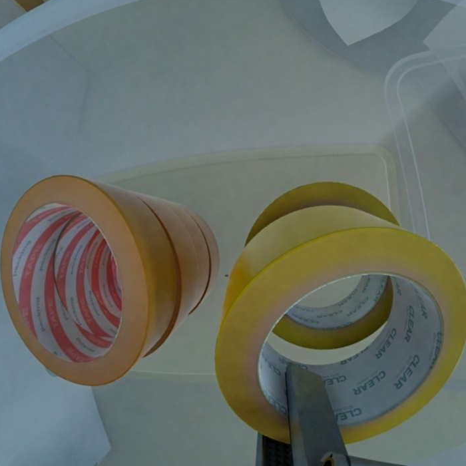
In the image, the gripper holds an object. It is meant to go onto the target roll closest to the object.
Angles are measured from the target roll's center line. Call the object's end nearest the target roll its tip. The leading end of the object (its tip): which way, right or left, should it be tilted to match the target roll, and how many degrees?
Right, 4°

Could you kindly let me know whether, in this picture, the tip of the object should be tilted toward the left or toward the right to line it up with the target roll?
The tip should be tilted toward the right.

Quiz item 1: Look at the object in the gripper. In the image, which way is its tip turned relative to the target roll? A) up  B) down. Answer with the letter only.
A

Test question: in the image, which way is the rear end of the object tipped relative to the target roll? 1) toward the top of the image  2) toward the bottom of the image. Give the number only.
2

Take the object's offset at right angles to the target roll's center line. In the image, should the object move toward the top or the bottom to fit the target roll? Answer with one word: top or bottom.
top

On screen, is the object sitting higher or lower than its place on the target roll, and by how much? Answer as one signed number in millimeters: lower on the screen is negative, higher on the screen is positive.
-18.3 mm

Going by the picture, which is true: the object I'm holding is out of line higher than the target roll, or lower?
lower

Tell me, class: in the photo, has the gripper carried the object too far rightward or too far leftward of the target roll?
It has carried it too far leftward.
